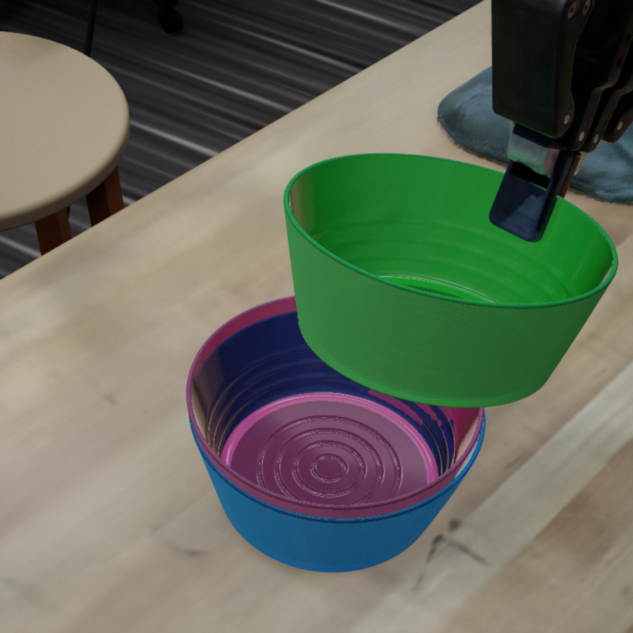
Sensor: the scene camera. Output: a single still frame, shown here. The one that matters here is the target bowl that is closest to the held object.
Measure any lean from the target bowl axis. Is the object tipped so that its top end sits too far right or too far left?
right
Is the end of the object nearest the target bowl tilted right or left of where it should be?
left
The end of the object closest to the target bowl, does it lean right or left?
It leans left.
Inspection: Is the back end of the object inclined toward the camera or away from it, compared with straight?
The back end is inclined 13.8° away from the camera.
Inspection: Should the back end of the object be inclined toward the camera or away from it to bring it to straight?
The back end should be inclined 13.8° toward the camera.
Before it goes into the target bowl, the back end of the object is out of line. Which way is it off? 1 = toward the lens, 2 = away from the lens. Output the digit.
2
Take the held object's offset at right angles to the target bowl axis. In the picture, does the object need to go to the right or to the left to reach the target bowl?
It needs to go to the left.
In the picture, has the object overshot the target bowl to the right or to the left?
It has overshot to the right.
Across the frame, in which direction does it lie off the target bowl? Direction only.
right
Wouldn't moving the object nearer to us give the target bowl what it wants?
No
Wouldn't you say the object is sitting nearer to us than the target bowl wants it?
Yes
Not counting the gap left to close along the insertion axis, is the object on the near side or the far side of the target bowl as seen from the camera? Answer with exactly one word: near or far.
near
